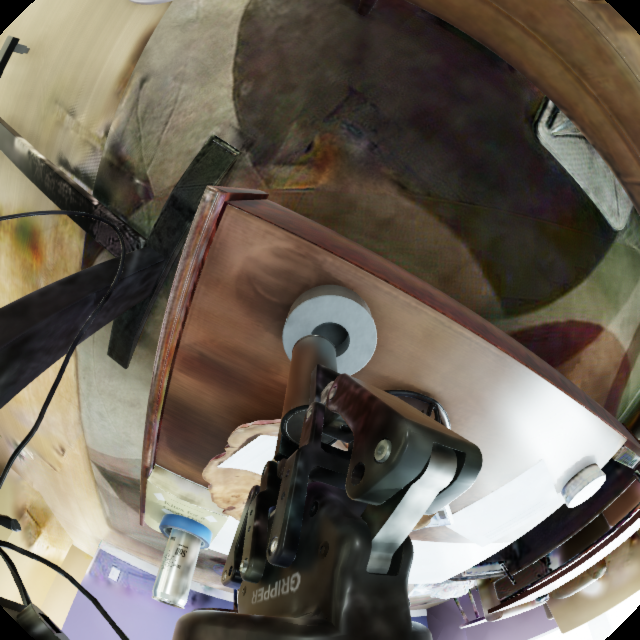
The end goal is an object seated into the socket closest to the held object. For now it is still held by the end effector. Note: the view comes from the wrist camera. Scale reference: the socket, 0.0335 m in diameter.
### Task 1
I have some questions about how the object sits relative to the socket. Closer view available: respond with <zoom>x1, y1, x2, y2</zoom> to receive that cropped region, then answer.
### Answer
<zoom>240, 290, 360, 410</zoom>
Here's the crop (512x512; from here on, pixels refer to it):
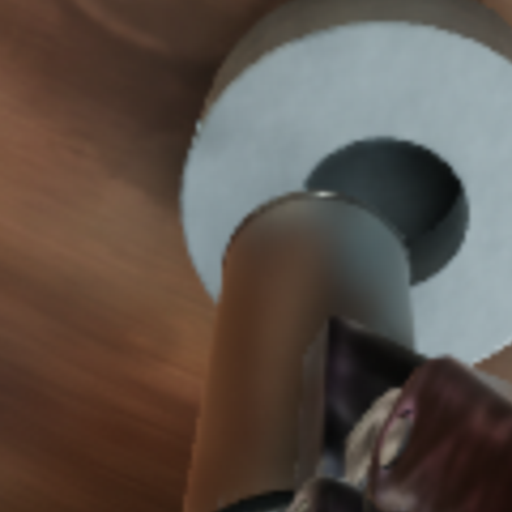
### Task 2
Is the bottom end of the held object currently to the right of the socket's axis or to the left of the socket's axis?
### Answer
Left
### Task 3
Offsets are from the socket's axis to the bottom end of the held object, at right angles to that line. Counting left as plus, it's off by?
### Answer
12 mm
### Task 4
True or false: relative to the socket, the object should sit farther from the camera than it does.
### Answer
True
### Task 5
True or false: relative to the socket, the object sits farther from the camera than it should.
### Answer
False
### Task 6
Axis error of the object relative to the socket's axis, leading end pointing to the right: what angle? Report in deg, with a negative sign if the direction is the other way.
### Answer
-1.7
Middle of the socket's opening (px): [382, 216]
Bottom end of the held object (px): [316, 274]
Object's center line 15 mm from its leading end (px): [314, 318]
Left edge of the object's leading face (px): [221, 270]
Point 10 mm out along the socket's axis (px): [382, 241]
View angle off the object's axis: 28.9°
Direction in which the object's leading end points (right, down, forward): [0.00, -0.38, 0.93]
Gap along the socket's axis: 28 mm
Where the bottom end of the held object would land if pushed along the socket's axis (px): [323, 201]
